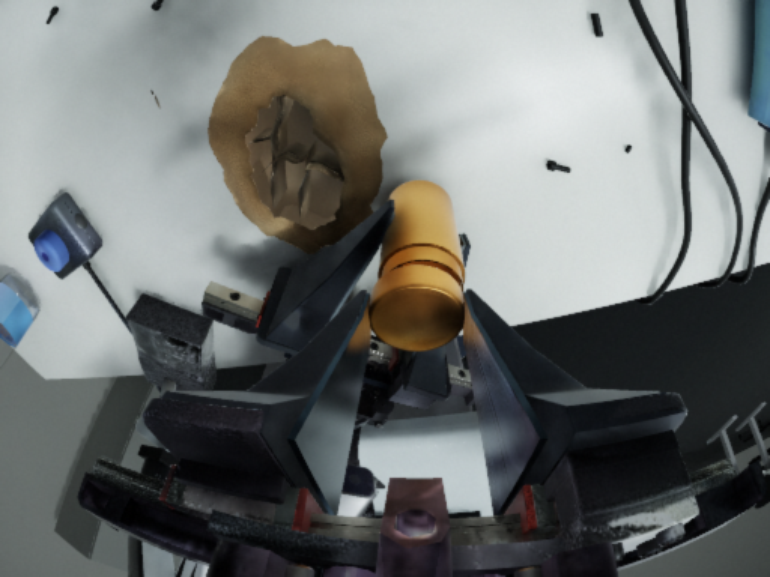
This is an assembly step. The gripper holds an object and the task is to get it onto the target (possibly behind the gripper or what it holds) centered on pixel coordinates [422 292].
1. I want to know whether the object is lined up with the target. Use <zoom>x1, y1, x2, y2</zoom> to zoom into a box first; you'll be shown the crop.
<zoom>340, 250, 510, 420</zoom>
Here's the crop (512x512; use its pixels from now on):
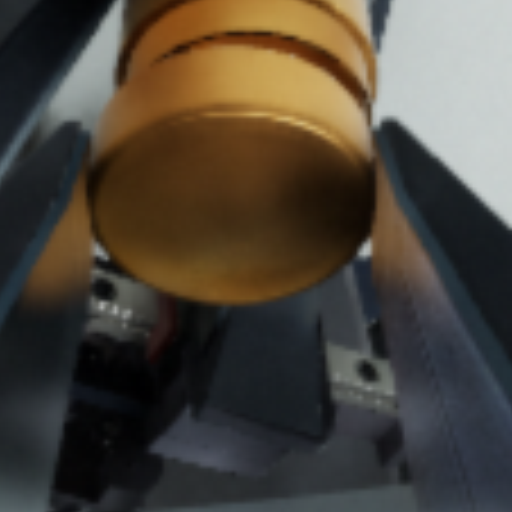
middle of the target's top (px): (247, 129)
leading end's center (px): (231, 155)
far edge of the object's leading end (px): (232, 248)
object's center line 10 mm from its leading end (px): (232, 215)
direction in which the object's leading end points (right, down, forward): [0.06, -0.65, 0.75]
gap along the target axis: 3.1 mm
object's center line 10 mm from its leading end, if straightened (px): (231, 217)
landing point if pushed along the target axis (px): (231, 138)
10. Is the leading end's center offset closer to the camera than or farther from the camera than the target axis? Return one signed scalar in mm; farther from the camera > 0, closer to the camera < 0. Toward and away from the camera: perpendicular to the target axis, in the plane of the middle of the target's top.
1.5
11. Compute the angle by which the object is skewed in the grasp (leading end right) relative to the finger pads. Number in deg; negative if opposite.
0.2
